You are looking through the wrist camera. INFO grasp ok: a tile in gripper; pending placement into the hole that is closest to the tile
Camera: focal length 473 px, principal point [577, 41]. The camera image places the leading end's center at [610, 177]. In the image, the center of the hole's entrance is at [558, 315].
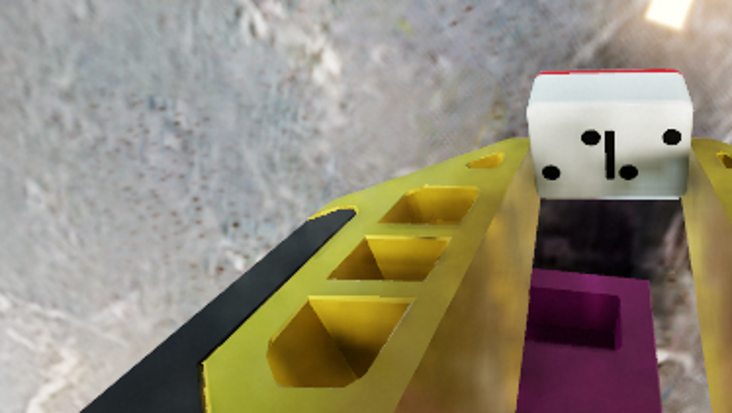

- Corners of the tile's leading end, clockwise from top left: [543, 157], [677, 156], [687, 201], [536, 201]
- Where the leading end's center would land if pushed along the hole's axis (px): [592, 319]
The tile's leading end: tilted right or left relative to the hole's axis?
Right
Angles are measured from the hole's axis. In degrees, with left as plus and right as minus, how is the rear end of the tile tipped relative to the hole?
+6.8°
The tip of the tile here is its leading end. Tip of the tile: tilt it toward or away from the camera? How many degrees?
Toward, 3.0°
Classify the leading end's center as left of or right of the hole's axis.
Right
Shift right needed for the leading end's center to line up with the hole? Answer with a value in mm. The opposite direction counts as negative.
-8
